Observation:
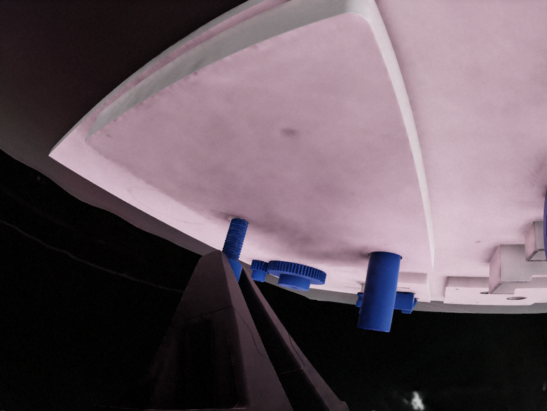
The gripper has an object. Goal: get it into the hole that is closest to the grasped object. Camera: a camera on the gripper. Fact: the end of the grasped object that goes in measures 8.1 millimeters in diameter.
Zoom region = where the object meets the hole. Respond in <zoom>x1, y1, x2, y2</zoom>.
<zoom>180, 180, 280, 280</zoom>
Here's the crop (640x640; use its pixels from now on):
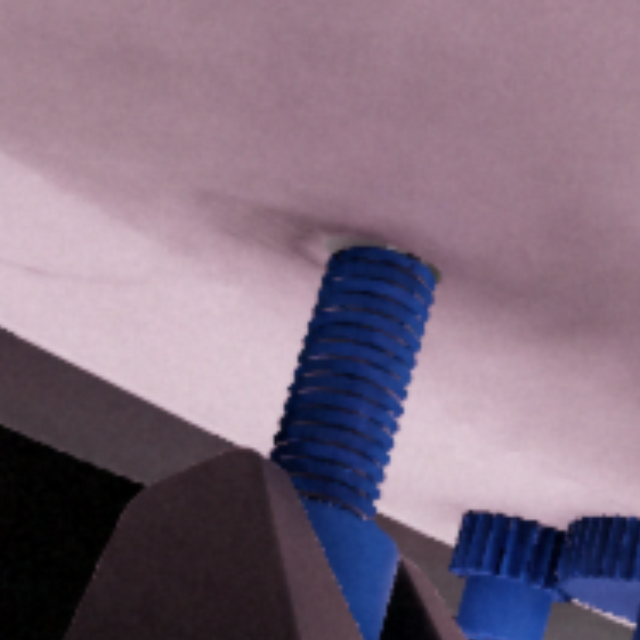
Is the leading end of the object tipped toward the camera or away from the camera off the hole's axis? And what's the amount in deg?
away, 11 deg
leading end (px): [382, 273]
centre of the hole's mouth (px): [381, 263]
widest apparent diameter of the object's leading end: 113 px
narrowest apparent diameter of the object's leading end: 50 px
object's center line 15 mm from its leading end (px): [328, 460]
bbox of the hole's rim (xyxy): [323, 238, 440, 286]
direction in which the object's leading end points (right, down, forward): [0.19, -0.83, 0.53]
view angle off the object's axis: 63 deg
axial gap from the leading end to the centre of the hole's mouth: 1.5 mm
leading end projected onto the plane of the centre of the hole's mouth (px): [388, 254]
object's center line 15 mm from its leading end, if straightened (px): [325, 470]
